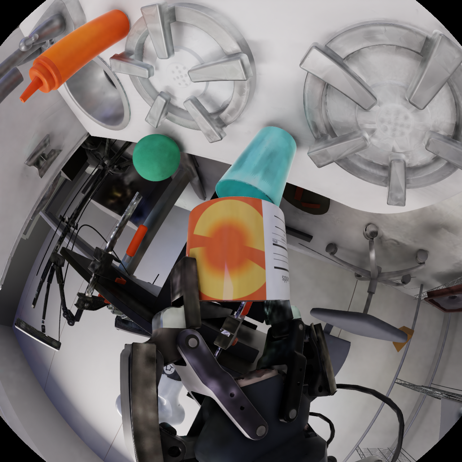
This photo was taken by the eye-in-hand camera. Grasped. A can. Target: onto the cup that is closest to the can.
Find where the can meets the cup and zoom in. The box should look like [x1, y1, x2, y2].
[140, 130, 310, 300]
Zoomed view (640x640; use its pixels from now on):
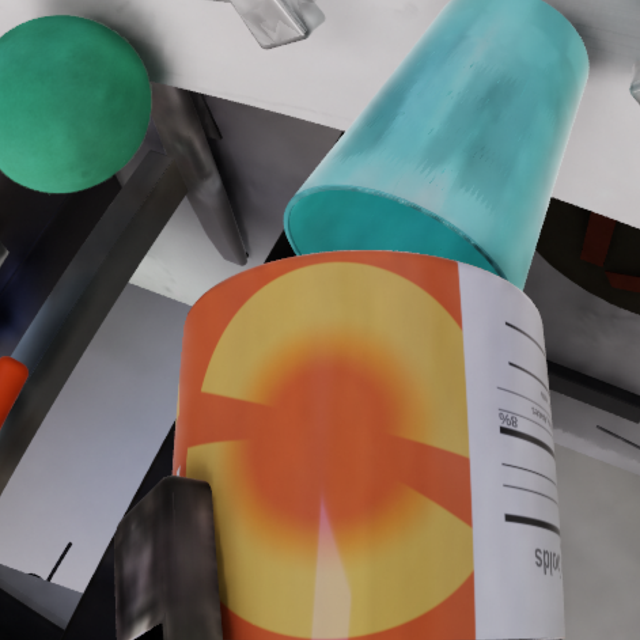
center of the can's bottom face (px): (363, 336)
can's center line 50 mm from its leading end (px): (364, 615)
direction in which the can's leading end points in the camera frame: [0.00, -0.94, 0.35]
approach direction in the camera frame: [0.44, -0.84, 0.31]
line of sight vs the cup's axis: 63 degrees
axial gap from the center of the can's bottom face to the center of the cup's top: 15.0 mm
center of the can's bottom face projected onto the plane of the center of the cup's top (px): (397, 271)

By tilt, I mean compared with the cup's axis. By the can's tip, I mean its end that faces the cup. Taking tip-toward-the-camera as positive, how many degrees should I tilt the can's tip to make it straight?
5 degrees

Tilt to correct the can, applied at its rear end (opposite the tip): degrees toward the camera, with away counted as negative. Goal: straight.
-5°

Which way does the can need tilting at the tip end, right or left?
Right
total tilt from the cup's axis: 26 degrees
